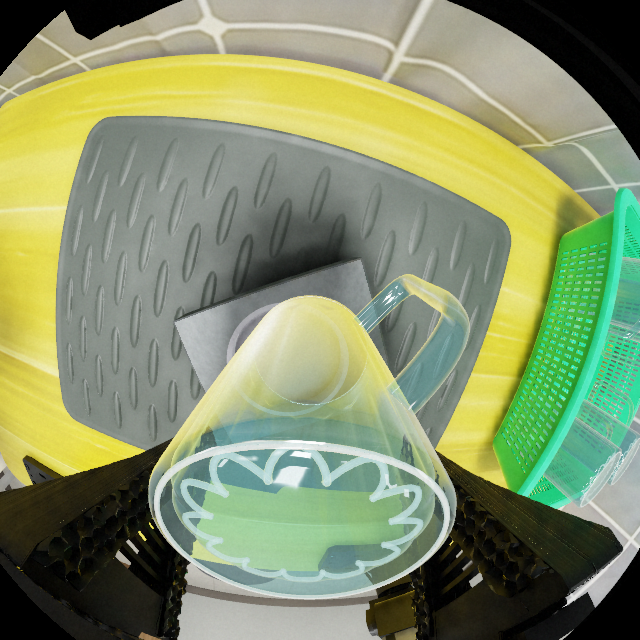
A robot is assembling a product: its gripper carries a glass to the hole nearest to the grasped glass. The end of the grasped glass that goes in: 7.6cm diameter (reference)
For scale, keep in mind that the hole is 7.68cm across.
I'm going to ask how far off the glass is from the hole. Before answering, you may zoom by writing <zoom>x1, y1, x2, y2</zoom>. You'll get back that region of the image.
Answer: <zoom>140, 210, 530, 600</zoom>
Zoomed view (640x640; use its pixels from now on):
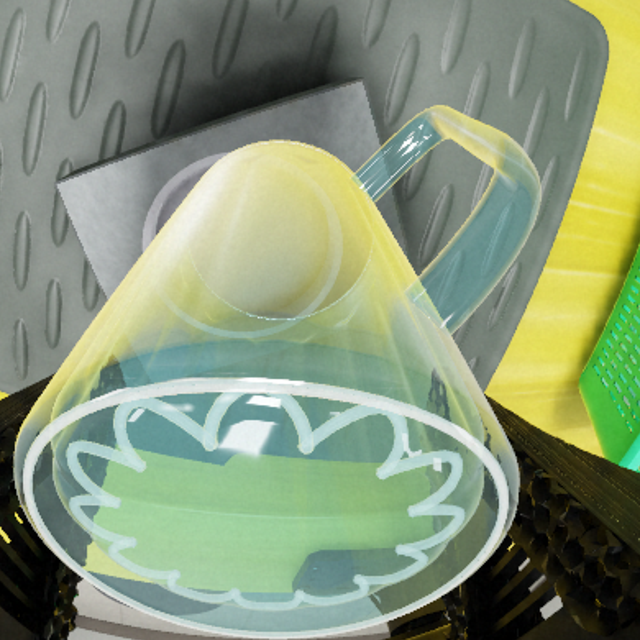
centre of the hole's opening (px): (242, 252)
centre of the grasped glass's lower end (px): (279, 236)
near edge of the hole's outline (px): (231, 160)
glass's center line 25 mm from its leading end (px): (278, 261)
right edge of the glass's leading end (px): (376, 228)
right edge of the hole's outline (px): (334, 241)
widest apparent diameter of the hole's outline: 184 px
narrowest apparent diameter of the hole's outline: 171 px
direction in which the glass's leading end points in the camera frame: [-0.01, -0.22, 0.98]
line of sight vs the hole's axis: 22°
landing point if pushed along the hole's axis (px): (278, 230)
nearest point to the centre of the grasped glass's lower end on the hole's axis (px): (242, 259)
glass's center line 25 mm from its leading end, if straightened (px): (285, 262)
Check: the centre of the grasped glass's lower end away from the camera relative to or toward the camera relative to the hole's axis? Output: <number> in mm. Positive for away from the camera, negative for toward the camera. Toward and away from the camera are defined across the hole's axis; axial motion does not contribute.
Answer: -7.8
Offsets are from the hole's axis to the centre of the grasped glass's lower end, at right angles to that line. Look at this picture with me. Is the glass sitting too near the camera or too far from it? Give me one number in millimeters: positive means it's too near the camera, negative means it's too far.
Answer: +7.8 mm
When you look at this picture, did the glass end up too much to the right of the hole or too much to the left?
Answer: right
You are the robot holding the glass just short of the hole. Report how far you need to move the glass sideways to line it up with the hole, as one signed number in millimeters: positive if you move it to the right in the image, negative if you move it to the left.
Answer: -15.5 mm
